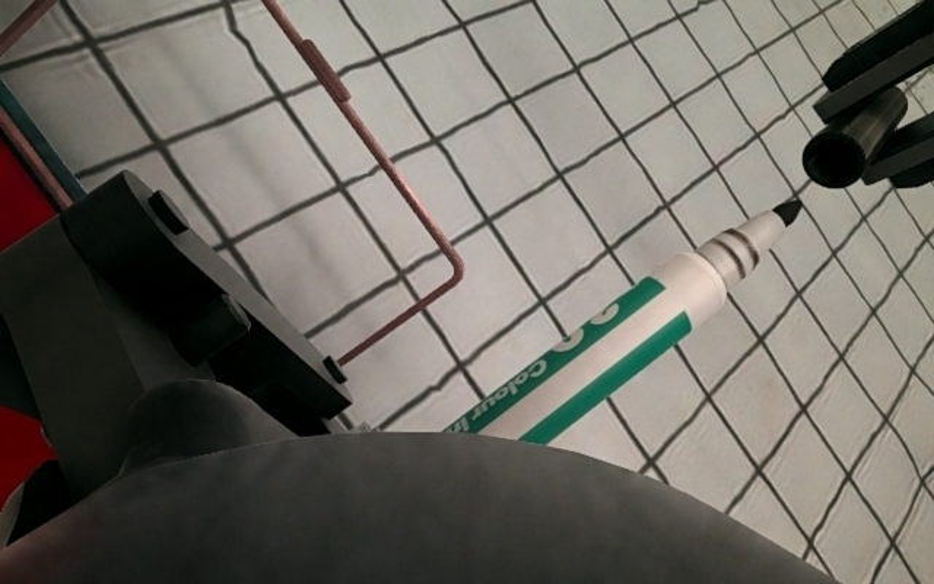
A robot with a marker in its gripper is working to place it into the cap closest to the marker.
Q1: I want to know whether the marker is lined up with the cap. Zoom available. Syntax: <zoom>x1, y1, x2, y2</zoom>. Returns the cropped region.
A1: <zoom>654, 70, 934, 350</zoom>
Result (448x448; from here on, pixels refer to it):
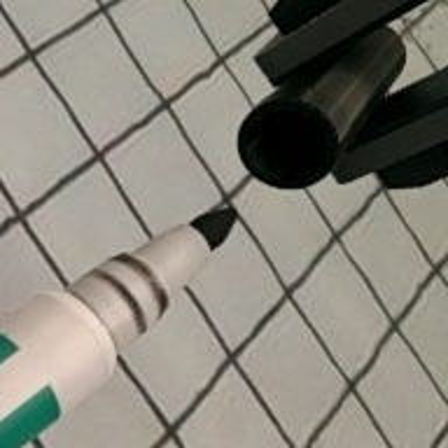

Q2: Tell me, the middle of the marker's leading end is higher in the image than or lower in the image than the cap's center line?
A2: Higher

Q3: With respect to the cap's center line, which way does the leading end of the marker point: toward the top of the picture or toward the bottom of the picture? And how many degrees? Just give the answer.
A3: Up, 23 deg

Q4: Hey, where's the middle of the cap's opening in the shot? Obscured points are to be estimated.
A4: (285, 146)

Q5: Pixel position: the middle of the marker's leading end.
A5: (234, 210)

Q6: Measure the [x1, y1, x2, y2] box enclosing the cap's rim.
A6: [245, 110, 326, 182]

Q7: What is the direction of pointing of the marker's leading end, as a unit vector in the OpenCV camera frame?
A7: [0.80, -0.59, 0.11]

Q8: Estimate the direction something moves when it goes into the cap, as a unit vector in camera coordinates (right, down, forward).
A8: [0.64, -0.49, 0.59]

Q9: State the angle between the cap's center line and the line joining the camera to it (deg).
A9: 29 deg

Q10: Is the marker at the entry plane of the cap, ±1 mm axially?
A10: No

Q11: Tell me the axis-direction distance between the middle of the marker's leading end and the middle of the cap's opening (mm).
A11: 31.6 mm

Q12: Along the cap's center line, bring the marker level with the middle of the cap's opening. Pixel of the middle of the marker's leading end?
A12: (307, 128)

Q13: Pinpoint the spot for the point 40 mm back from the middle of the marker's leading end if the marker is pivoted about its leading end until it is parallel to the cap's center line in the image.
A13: (117, 343)
